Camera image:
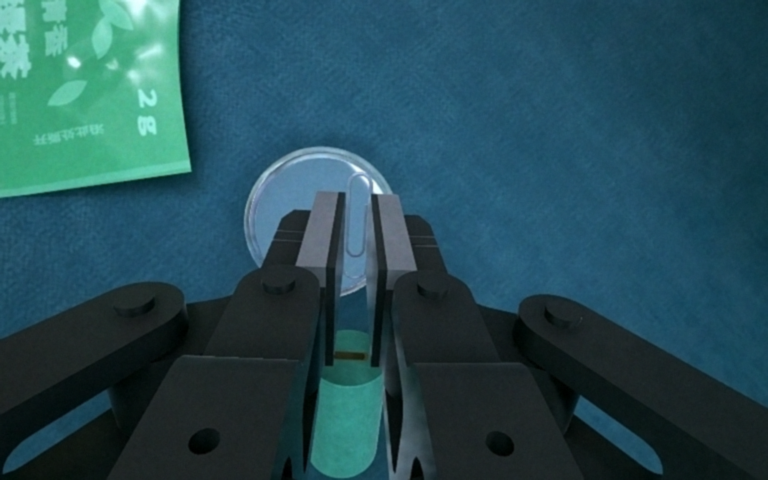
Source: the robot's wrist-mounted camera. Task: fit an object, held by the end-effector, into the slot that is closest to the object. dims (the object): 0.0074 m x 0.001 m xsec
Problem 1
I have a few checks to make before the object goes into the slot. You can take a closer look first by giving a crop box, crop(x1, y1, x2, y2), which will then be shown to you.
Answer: crop(230, 140, 520, 430)
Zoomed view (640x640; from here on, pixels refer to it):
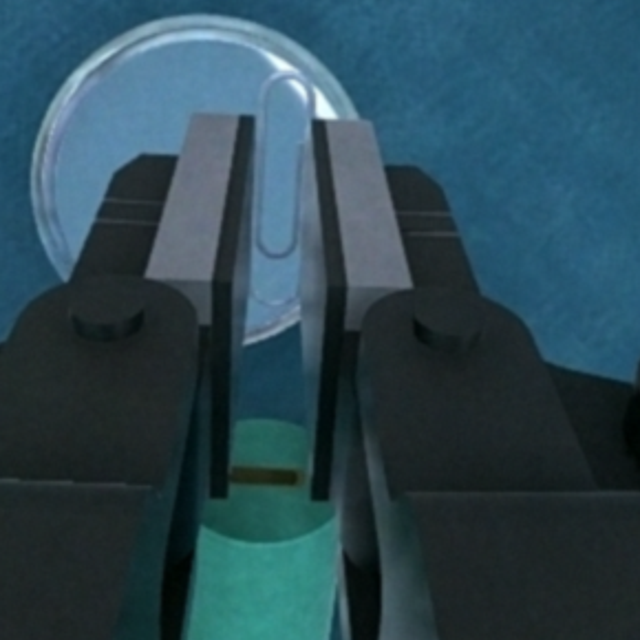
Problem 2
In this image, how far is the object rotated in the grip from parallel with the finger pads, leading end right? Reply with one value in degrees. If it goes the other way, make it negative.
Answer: 0
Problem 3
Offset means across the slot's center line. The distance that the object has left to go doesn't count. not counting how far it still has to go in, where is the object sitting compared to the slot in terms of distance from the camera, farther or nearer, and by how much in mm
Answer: farther, 1 mm
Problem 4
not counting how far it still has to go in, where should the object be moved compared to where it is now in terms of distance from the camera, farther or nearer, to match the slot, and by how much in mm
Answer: nearer, 1 mm
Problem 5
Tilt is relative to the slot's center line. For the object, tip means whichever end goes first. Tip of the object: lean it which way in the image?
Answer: Left
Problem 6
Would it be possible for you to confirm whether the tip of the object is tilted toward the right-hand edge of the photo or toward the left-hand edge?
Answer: It is tilted toward the right-hand edge.
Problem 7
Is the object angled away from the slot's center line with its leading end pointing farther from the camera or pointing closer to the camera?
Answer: closer
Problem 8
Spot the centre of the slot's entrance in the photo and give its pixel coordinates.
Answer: (262, 476)
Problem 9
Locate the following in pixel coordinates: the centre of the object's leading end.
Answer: (273, 307)
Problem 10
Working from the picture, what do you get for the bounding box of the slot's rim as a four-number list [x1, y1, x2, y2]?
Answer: [226, 467, 297, 485]
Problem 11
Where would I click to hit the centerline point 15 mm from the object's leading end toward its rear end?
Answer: (279, 184)
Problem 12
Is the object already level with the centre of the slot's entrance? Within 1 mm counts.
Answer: no
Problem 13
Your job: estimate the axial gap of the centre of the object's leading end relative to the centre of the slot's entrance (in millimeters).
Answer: 26
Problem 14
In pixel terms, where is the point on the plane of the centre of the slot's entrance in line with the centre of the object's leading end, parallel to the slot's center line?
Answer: (261, 472)
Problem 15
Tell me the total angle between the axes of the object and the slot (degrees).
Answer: 14
